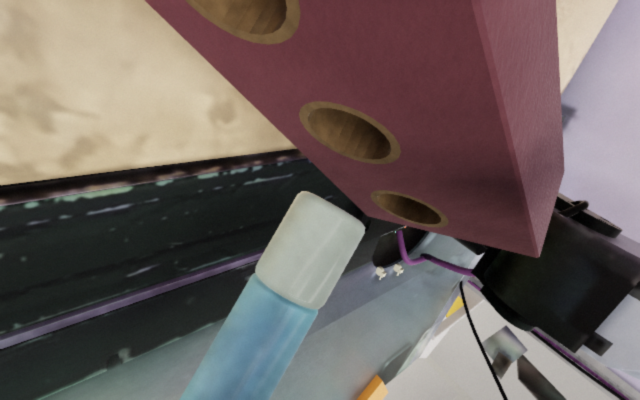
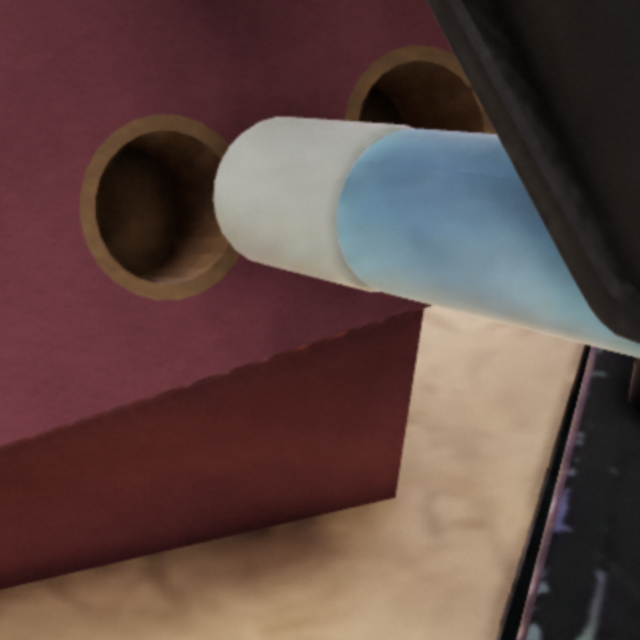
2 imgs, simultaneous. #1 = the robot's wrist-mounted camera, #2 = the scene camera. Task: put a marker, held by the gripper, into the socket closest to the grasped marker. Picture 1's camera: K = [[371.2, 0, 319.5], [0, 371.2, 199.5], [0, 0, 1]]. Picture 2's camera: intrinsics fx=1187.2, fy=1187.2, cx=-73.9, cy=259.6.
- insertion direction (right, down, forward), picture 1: [0.41, -0.88, 0.24]
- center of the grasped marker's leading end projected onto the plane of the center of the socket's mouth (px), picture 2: (209, 196)
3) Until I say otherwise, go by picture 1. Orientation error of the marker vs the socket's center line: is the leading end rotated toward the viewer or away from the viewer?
toward
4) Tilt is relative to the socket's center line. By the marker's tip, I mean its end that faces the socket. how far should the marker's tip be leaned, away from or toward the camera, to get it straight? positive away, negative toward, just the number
+10°
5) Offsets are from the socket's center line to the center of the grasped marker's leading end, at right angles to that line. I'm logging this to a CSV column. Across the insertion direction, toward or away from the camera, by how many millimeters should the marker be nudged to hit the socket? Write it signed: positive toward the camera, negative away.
5.8
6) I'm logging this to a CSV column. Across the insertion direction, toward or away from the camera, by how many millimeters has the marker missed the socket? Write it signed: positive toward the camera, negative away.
-5.8
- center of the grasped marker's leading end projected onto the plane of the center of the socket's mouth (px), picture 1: (359, 150)
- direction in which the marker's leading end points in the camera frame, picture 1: [0.50, -0.86, 0.06]
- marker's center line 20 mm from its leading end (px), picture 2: (370, 206)
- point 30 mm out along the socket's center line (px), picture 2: (269, 196)
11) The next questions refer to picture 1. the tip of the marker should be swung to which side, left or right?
left
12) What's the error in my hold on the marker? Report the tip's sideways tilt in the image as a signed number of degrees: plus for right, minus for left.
5°
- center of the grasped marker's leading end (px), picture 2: (269, 189)
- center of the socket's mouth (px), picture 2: (167, 207)
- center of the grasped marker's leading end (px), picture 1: (334, 207)
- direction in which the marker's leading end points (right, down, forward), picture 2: [-0.36, -0.16, 0.92]
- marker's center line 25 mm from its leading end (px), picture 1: (286, 290)
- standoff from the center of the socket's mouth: 17.7 mm
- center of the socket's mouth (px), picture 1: (348, 135)
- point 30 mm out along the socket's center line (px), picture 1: (300, 240)
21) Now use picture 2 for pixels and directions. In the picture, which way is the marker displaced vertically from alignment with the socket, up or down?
Up
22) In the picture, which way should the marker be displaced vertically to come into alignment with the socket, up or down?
Down
